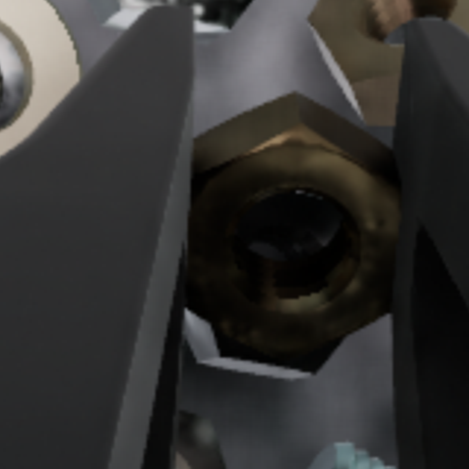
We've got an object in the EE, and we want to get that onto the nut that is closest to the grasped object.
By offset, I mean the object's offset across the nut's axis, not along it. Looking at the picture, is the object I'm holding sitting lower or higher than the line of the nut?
higher

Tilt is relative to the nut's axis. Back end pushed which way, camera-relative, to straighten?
Away from the camera.

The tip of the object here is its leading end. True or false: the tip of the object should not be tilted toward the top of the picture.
True

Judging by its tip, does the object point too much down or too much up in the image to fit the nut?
up

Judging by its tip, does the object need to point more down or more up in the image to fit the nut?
down
